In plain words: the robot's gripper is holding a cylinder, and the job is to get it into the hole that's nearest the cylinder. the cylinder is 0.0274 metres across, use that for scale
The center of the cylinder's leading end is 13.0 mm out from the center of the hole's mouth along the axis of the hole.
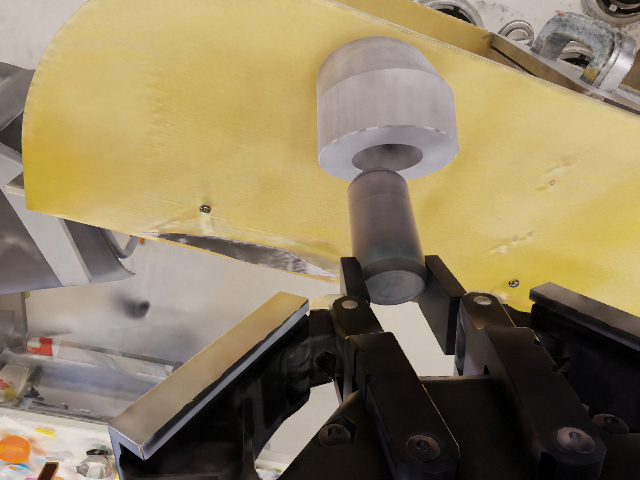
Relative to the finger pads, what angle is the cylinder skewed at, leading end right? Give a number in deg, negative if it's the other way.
0

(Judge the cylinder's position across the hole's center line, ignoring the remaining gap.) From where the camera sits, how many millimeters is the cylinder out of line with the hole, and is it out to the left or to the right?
5.5 mm, to the left

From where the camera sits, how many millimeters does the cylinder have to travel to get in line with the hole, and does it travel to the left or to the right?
5.5 mm, to the right

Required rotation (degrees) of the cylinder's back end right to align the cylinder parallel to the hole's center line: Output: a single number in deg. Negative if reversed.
-5

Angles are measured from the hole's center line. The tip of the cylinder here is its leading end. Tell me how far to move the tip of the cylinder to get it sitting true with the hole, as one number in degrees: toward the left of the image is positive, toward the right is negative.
-5°

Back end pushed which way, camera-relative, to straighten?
Away from the camera.

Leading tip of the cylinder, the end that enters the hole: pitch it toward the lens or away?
Toward the lens
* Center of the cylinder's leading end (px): (376, 187)
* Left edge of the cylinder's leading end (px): (348, 191)
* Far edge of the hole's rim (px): (387, 172)
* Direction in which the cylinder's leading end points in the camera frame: [-0.03, -0.76, 0.65]
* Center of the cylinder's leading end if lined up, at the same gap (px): (388, 186)
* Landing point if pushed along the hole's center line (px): (374, 160)
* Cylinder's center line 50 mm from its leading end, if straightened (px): (382, 299)
